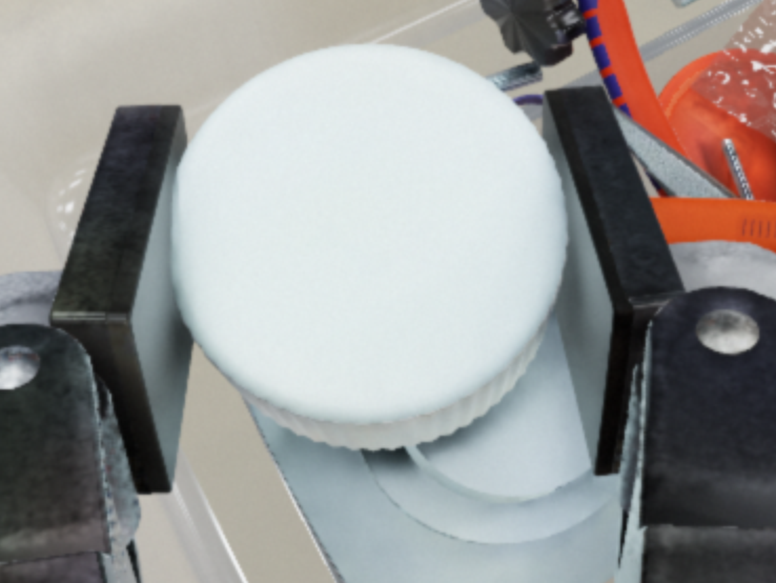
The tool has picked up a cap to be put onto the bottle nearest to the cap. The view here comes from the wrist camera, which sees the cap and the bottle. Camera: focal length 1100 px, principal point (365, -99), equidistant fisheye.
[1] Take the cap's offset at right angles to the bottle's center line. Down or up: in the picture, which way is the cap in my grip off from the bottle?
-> up

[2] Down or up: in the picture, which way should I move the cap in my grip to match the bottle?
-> down

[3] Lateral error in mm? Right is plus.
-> -16 mm

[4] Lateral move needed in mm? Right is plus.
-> 16 mm
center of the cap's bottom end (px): (374, 275)
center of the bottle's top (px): (514, 379)
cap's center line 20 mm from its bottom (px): (362, 221)
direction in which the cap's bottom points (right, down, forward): [0.06, 0.57, 0.82]

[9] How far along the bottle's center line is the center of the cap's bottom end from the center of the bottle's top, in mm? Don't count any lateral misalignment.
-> Can't tell exactly when looking along the axis: about 3 to 17 mm. A look from the side would settle it.
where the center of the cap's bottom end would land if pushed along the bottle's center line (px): (373, 291)
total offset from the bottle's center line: 20 mm
